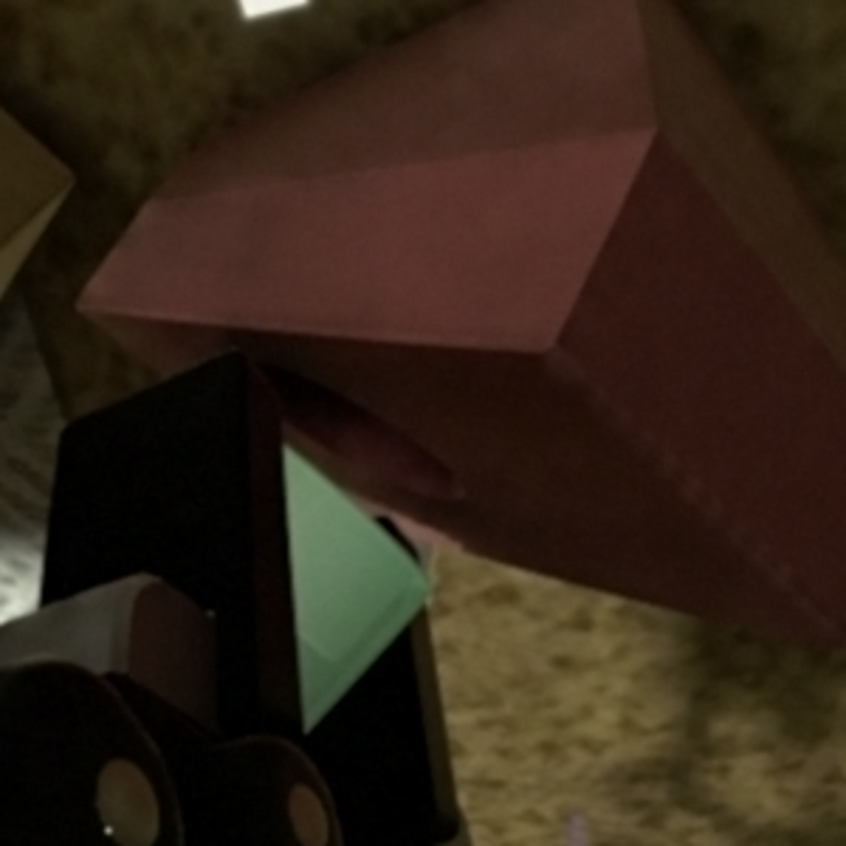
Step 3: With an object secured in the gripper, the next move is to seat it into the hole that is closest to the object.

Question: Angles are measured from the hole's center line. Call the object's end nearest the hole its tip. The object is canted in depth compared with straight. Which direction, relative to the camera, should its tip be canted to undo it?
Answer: Away from the camera
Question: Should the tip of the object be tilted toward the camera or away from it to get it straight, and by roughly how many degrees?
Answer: Away from the camera, 2°
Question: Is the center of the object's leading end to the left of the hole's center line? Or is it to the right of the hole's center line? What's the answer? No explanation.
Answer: Right
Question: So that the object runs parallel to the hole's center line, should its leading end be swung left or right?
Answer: Left
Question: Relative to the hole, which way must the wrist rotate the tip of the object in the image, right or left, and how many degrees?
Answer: Left, 12 degrees
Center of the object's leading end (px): (341, 509)
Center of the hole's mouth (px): (347, 433)
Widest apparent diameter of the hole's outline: 264 px
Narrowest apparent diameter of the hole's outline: 54 px
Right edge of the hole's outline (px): (461, 497)
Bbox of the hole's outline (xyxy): [235, 359, 464, 499]
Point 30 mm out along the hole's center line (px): (191, 689)
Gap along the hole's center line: 7 mm
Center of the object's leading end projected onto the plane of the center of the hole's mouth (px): (376, 449)
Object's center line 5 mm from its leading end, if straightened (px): (316, 552)
